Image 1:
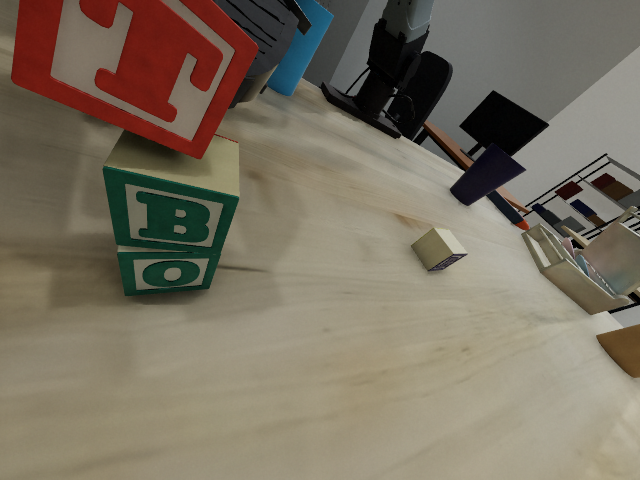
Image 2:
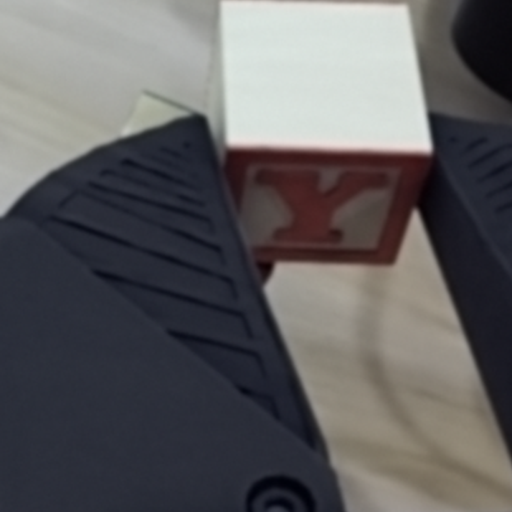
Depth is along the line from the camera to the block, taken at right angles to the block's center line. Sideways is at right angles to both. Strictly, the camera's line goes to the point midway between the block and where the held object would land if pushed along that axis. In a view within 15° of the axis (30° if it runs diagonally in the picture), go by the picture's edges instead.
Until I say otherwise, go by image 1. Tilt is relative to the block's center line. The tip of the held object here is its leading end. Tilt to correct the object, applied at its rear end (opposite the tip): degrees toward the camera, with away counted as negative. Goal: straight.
9°

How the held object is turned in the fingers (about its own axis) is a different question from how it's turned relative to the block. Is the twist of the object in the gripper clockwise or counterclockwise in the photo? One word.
clockwise

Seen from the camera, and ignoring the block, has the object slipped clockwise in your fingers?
Yes

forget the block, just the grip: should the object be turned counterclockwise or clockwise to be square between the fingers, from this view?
counterclockwise

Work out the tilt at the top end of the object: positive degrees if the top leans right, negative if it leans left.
+16°

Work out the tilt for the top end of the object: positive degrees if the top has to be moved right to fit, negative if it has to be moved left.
-16°

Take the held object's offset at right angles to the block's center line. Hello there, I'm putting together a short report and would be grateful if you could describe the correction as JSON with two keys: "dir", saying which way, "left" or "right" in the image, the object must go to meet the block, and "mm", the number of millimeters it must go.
{"dir": "right", "mm": 13.1}

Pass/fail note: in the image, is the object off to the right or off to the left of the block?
Off to the left

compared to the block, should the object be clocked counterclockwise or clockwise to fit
clockwise
